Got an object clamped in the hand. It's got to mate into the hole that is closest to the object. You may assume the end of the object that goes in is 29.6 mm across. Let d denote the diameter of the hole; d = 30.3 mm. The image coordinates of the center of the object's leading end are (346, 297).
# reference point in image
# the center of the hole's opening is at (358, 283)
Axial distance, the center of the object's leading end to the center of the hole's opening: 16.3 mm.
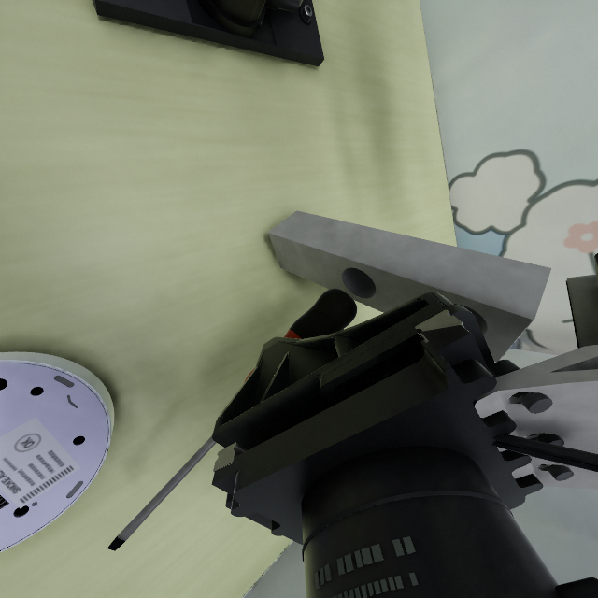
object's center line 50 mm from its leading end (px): (301, 345)
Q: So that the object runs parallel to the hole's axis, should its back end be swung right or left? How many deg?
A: right, 2°
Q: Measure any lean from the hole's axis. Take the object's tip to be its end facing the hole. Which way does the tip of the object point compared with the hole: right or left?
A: Right
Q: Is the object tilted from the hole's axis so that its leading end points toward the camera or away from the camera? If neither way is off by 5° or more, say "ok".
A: toward
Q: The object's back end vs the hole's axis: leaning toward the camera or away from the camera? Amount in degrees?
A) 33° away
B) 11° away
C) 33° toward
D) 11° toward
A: B
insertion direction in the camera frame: [0.64, -0.64, 0.42]
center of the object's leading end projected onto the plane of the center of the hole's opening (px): (358, 283)
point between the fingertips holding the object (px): (291, 348)
